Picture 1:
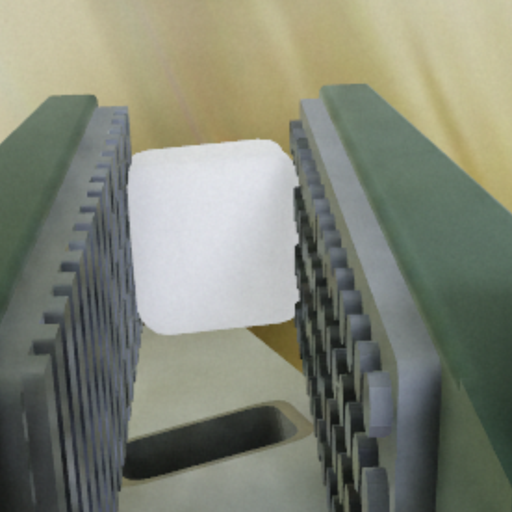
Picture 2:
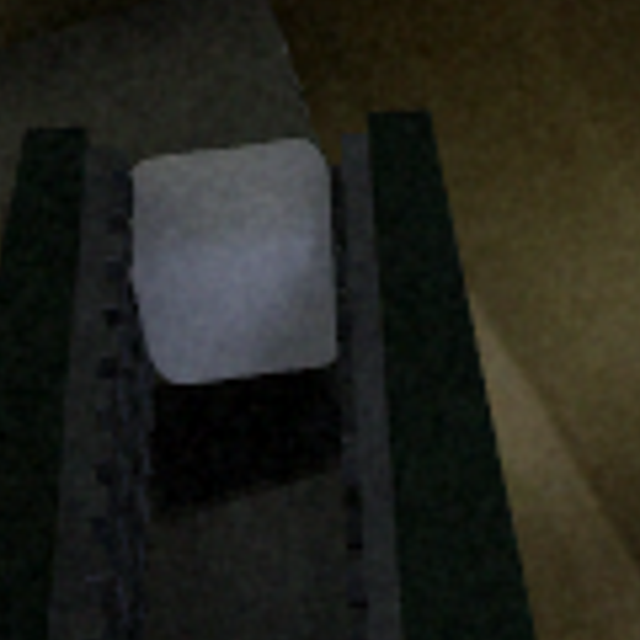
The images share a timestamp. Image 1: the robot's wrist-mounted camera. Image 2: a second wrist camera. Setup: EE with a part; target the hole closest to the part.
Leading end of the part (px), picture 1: [220, 317]
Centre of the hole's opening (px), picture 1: [203, 441]
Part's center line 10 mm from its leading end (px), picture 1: [211, 216]
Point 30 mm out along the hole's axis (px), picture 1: [132, 150]
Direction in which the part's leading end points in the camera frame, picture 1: [0.08, 0.91, 0.41]
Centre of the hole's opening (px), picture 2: [234, 423]
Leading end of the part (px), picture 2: [249, 328]
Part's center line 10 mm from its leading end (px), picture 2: [235, 246]
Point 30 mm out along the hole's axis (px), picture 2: [134, 168]
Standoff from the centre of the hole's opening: 12.6 mm
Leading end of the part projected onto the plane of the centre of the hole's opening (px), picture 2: [286, 429]
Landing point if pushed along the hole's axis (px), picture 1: [247, 436]
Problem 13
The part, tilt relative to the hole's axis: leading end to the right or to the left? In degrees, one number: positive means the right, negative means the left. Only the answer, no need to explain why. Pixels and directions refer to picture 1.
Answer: -8
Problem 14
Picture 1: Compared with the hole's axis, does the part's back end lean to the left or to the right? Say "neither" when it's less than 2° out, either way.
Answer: Right
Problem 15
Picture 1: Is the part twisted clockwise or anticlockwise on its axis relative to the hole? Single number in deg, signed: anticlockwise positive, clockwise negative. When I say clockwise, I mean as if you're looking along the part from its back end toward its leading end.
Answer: -5
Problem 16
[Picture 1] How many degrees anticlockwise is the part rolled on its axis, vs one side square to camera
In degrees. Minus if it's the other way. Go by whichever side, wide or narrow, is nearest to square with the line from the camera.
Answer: 5
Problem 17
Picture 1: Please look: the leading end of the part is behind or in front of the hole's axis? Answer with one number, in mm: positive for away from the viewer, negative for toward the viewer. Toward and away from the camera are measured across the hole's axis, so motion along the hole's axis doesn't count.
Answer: -2.0
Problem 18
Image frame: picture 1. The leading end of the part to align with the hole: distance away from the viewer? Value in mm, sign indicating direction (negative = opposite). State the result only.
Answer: 2.0
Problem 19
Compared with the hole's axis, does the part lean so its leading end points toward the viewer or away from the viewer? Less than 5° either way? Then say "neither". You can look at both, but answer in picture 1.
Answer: Away
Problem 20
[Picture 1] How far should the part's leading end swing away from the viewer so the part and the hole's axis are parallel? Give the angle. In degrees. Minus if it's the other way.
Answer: -6
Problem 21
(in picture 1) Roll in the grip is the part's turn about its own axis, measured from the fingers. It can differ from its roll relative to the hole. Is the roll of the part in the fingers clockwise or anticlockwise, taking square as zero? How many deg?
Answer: 6° anticlockwise
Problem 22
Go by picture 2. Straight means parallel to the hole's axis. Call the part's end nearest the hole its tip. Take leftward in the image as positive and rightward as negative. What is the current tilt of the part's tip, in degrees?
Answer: 6°
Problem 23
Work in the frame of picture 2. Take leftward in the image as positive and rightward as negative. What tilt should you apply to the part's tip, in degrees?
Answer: -6°
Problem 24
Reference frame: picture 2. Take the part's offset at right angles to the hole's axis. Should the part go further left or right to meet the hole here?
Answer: left
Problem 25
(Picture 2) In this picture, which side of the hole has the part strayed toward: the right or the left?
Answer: It has strayed toward the right.
